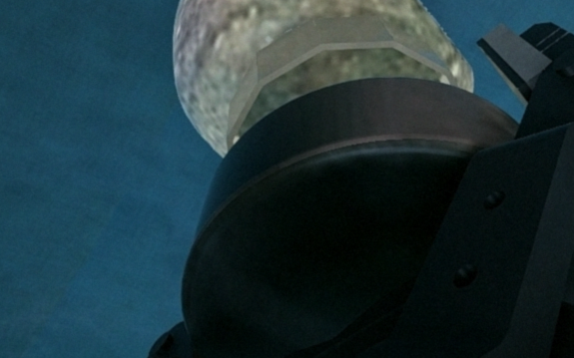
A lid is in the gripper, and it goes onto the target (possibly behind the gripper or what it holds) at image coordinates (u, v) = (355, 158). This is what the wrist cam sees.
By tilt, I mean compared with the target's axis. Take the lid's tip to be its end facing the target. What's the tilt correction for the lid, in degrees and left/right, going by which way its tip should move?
6° left
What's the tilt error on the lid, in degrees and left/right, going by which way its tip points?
6° right
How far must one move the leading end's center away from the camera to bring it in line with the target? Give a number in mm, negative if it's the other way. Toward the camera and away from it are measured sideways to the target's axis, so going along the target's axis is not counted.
0
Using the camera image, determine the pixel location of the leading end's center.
[379, 228]
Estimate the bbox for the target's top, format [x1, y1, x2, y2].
[227, 40, 473, 251]
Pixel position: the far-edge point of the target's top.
[383, 244]
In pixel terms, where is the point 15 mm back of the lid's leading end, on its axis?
[388, 290]
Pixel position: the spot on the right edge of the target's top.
[473, 120]
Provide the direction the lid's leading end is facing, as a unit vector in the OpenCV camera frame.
[-0.06, -0.51, 0.85]
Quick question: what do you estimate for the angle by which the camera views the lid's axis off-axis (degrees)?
43 deg
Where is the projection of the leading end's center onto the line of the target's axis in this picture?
[377, 228]
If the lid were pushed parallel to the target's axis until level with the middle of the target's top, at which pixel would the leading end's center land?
[357, 159]
